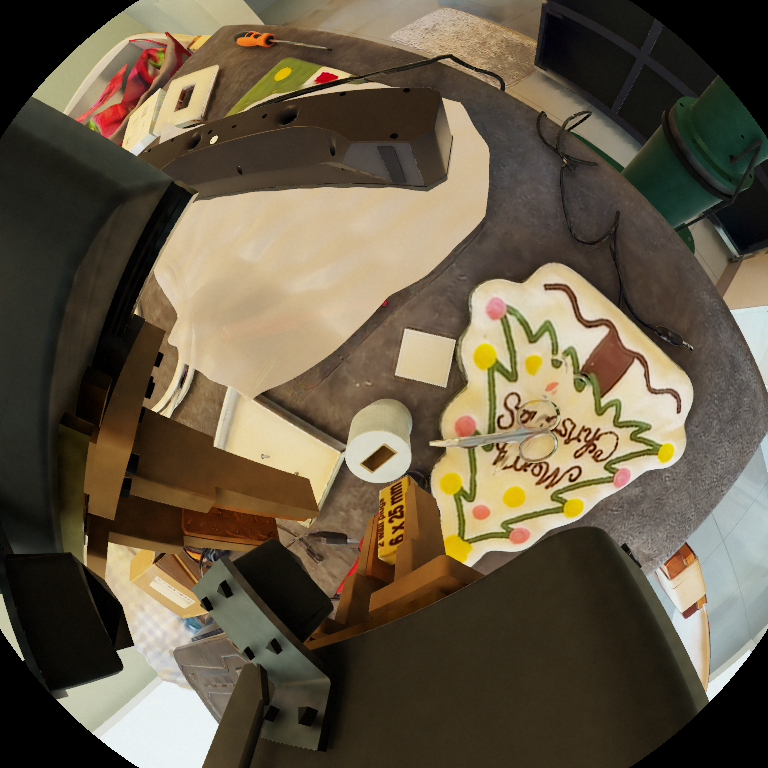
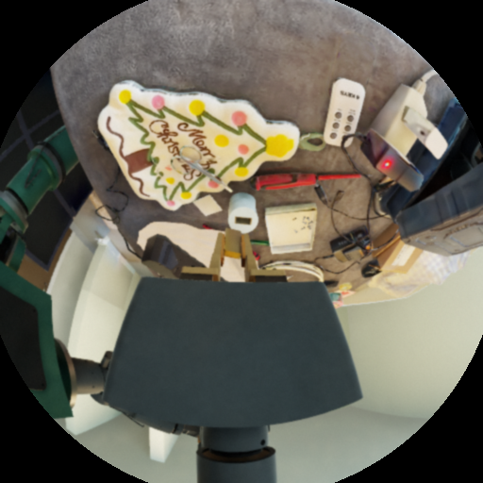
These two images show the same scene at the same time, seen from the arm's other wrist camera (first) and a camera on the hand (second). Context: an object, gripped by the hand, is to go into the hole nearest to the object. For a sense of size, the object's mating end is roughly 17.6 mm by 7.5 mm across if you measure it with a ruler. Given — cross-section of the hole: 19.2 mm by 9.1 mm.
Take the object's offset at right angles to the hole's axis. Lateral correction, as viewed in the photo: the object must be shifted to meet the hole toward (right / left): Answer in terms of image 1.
Left
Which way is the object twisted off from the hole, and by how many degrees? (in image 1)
Clockwise, 9°
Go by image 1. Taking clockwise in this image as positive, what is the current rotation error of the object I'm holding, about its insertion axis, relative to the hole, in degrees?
+9°
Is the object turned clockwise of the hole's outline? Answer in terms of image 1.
Yes.
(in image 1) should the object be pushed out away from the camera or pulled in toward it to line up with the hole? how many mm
pushed out away from the camera, 8.4 mm
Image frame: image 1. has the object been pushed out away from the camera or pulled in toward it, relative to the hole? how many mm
pulled in toward the camera, 8.4 mm
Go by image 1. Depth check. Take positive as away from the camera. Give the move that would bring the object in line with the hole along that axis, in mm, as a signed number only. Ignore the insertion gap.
+8.4
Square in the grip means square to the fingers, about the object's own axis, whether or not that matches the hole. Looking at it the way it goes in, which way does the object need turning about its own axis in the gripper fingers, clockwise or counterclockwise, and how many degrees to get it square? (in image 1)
12° counterclockwise
